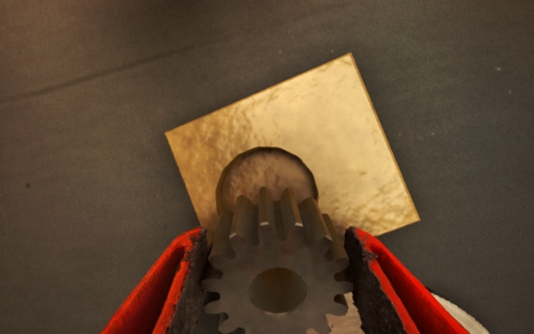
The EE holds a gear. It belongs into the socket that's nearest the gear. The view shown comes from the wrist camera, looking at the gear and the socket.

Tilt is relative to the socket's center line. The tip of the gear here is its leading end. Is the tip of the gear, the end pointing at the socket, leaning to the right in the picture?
No
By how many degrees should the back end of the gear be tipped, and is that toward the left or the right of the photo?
6.9°, toward the left.
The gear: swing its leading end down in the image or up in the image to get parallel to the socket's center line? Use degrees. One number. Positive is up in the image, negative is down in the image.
-17.1
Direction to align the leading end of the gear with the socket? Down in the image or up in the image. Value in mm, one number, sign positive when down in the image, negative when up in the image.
-12.9
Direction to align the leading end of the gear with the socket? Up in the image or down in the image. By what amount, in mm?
12.9 mm up
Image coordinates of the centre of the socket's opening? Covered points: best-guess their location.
(266, 198)
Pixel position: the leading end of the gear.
(273, 241)
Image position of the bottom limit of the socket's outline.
(266, 250)
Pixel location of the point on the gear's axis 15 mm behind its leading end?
(275, 268)
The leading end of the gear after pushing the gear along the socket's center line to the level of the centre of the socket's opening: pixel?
(277, 228)
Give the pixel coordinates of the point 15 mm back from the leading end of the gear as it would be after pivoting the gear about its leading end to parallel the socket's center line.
(269, 254)
